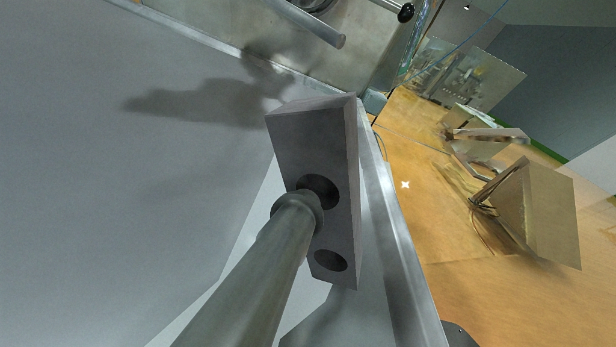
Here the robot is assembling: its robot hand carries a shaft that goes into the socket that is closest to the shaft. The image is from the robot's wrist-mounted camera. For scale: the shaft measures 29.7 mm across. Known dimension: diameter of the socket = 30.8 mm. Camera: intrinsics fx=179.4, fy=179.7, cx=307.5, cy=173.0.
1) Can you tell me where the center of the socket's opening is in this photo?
(316, 193)

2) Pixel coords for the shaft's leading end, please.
(304, 203)

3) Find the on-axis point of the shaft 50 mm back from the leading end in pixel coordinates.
(278, 252)

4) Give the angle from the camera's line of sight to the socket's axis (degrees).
44°

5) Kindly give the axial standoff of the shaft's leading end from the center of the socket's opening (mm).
8 mm

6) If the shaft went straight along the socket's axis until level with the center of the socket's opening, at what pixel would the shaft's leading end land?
(309, 195)

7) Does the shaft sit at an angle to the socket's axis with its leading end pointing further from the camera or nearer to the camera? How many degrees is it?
further, 23°

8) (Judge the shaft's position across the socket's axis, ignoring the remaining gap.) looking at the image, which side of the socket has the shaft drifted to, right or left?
left

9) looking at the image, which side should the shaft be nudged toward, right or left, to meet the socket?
right

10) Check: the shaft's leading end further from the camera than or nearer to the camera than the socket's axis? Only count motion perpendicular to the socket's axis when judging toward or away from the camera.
further

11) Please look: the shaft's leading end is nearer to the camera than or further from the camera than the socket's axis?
further

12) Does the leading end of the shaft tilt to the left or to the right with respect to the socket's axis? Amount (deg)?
left, 1°

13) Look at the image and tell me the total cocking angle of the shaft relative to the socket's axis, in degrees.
23°
